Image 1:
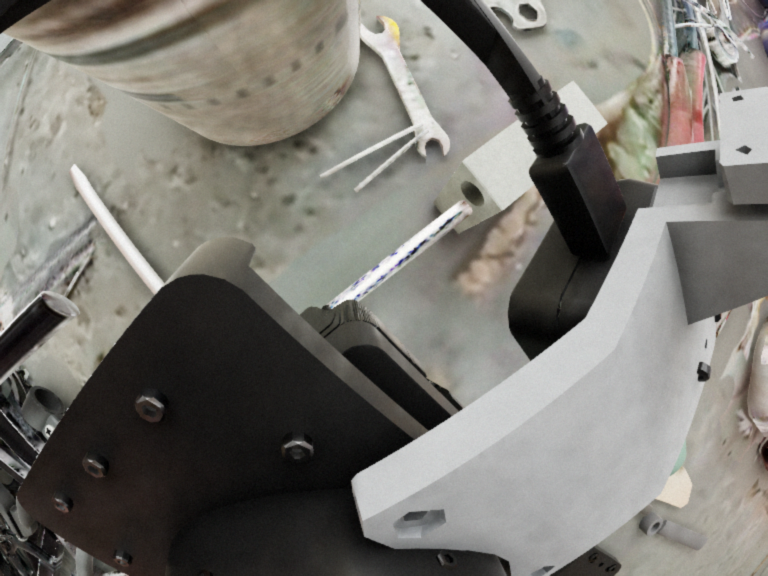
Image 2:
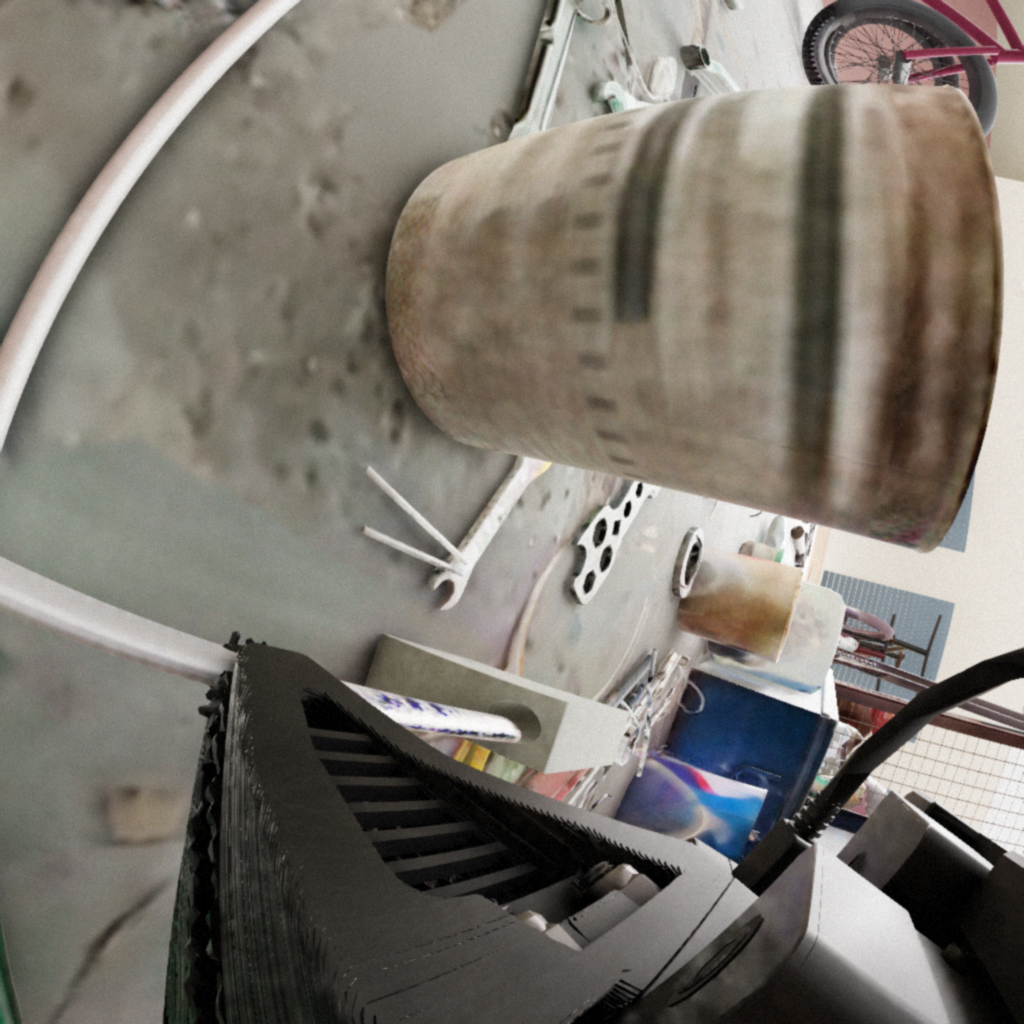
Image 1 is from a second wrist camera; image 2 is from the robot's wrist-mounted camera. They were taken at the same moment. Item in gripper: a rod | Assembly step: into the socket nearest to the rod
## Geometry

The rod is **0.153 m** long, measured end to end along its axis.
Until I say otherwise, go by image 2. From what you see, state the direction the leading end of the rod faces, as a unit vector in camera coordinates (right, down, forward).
[0.55, 0.41, 0.73]
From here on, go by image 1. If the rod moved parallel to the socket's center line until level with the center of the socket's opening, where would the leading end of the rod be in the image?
(476, 198)
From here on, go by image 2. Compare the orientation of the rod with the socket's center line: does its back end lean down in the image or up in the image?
up
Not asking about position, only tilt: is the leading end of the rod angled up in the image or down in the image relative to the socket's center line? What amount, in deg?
3 deg down
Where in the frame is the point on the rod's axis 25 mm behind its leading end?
(445, 719)
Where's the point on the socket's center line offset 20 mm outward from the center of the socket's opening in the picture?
(476, 717)
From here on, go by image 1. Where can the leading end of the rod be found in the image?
(467, 206)
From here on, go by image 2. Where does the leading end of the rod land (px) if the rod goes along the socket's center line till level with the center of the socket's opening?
(512, 729)
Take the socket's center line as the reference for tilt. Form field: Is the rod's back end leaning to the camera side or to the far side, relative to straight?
The back end leans 5° to the far side.
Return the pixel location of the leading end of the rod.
(504, 729)
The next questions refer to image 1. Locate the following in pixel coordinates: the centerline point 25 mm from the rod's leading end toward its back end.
(412, 248)
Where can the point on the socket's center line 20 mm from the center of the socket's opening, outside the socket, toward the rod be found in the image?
(430, 227)
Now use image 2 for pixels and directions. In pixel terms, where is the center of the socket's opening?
(513, 721)
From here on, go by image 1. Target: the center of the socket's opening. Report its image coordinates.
(472, 193)
